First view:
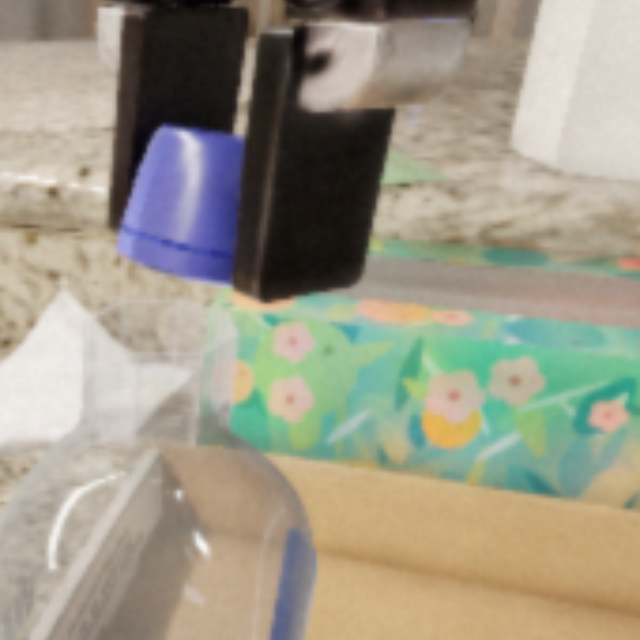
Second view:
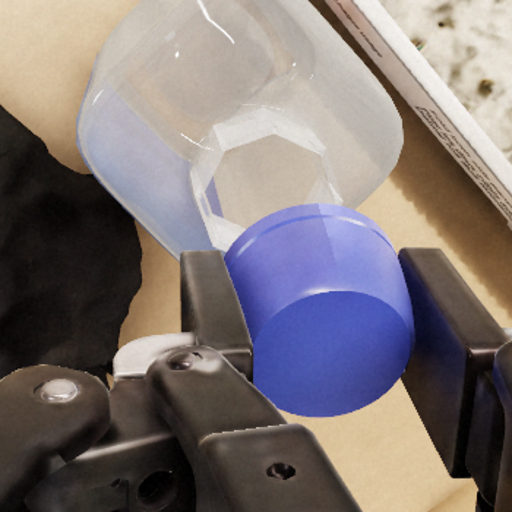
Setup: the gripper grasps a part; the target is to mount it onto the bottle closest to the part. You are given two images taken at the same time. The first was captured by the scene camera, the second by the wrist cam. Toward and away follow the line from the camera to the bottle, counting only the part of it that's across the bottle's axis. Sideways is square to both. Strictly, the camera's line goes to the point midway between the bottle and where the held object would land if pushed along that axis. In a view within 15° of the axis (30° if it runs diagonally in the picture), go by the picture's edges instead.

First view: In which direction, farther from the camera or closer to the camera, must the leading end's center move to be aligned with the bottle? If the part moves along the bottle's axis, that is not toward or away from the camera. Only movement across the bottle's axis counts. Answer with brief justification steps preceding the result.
The first view: leading end at (205, 268), bottle at (158, 325)
The second view: leading end at (305, 279), bottle at (269, 197)
Let g be the gap along the axis, d the offset away from the first view's camera, and s the offset to the right in the first view
s ≈ 7.2 mm
In the first view it looks 9.8 mm out along the axis: 0.92 g + 0.39 d - 0.01 s = 9.8
In the second view it looks 15.5 mm out along the axis: 0.29 g + 0.84 d + 0.46 s = 15.5
Solving: g = 5.4 mm, d = 12.7 mm
So: Closer
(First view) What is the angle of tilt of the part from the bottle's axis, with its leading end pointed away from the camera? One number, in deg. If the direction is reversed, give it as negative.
-10
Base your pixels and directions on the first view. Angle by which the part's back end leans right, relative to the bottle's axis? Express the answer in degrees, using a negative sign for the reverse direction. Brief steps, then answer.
Leading end at (205, 268)
20 mm back along its center line: (236, 147)
If it were straight, that would be at (215, 149)
The difference has a component of 22.1 px right
At about 6.38 px/mm, that's 22.1 / 6.38 = 3.5 mm
Its back end leans asin(3.5 / 20) = 10° that way, so its leading end points left
So: +10
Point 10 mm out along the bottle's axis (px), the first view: (161, 267)
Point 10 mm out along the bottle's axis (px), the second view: (276, 213)
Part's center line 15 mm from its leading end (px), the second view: (322, 331)
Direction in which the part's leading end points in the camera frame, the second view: [-0.04, -0.51, 0.86]
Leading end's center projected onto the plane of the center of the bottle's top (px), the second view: (300, 268)
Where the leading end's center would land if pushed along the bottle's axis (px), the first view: (203, 298)
